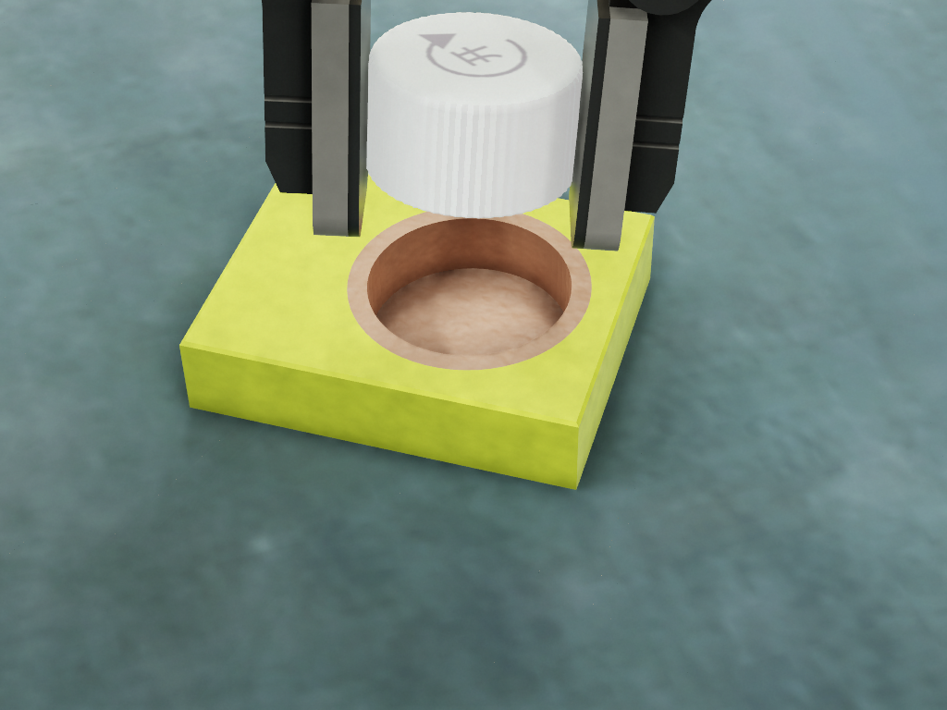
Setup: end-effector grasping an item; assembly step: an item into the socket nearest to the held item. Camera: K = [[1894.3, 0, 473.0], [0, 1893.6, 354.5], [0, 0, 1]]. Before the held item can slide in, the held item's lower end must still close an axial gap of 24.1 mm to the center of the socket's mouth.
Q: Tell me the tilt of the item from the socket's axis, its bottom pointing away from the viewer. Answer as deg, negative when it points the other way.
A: -9.3
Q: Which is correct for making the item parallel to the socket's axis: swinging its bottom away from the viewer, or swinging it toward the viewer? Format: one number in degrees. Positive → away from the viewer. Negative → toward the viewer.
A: 9.3
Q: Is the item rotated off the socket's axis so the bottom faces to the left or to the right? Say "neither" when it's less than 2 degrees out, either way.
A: Left
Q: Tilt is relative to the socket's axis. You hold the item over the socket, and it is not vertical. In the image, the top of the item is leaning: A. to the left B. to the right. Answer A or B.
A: B
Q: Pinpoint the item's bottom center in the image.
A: (470, 165)
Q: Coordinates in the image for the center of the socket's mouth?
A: (469, 284)
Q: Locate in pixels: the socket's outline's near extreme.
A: (470, 355)
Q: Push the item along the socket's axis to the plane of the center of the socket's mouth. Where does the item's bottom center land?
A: (472, 284)
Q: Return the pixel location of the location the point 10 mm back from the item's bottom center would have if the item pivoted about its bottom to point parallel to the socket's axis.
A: (469, 112)
